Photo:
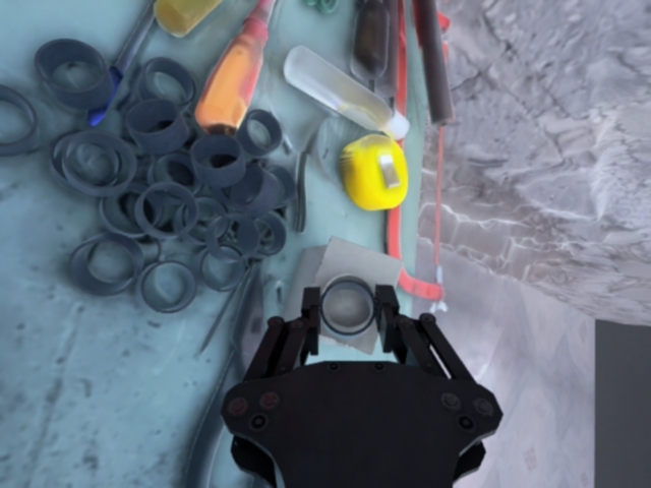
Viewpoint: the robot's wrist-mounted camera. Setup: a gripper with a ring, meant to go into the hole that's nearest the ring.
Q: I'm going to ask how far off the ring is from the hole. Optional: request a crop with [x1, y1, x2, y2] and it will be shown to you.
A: [290, 260, 420, 390]
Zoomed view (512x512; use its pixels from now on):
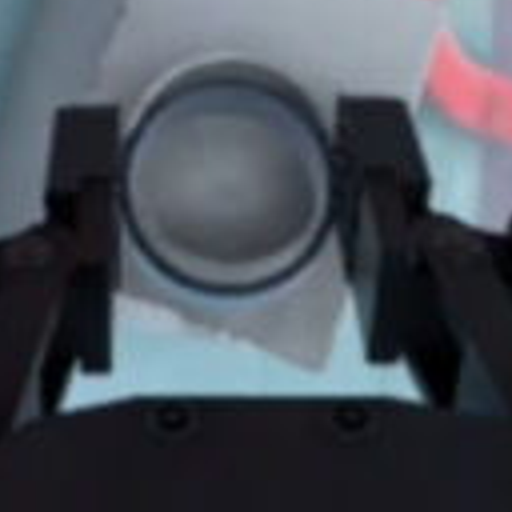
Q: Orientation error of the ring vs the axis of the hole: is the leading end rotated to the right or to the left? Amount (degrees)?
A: Left, 3 degrees
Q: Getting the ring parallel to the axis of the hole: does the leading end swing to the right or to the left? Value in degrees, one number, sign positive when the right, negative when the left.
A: 3
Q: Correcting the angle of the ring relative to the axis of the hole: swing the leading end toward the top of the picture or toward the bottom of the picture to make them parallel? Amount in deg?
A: Up, 9 degrees
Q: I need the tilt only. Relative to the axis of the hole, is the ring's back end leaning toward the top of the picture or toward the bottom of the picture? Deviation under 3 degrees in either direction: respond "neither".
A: Up
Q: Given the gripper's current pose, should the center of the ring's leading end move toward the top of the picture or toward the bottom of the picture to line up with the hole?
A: Up
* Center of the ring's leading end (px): [223, 204]
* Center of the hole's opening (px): [229, 156]
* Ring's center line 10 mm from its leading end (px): [226, 189]
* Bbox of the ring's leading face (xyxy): [120, 104, 326, 311]
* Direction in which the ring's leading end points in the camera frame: [0.02, 0.39, 0.92]
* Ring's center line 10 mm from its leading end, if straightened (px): [222, 201]
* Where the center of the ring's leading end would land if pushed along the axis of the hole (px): [224, 207]
